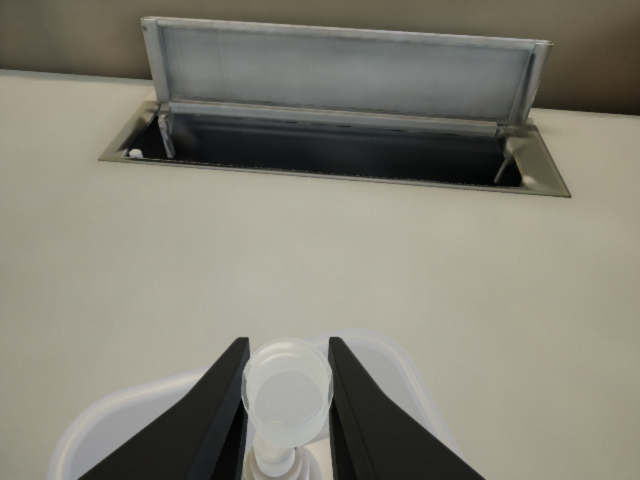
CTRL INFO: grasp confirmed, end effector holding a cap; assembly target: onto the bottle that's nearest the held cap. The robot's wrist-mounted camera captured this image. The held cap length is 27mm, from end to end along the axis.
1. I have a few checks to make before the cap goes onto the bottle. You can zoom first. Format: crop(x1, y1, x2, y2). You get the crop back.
crop(190, 260, 410, 480)
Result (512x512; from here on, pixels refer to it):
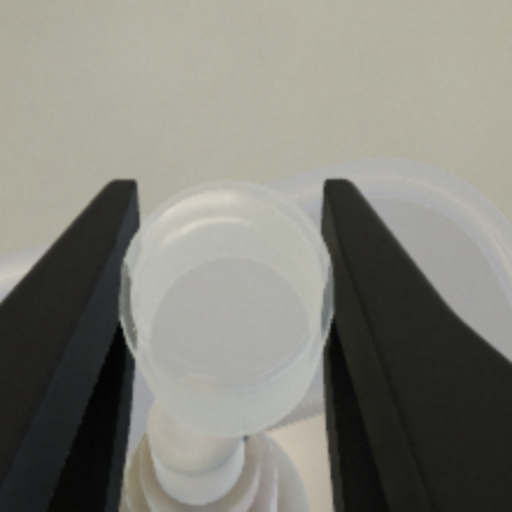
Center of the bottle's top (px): [194, 420]
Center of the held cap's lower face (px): [230, 339]
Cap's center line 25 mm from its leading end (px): [227, 286]
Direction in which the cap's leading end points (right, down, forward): [-0.05, 0.53, 0.85]
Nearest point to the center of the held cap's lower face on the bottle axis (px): [183, 328]
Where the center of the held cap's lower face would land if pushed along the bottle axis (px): [235, 430]
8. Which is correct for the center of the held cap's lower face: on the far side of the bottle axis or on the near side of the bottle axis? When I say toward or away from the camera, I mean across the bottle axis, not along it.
Near side
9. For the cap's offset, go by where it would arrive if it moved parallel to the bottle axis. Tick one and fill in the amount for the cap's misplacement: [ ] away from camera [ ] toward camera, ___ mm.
Toward camera, 2 mm
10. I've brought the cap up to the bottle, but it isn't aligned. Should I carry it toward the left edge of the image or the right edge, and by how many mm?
The left edge, 6 mm
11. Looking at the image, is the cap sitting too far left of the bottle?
No
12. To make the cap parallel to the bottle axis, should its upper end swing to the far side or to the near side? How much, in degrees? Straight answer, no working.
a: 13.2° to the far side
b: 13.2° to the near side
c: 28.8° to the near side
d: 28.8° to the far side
a
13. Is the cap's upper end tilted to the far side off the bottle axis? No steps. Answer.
No
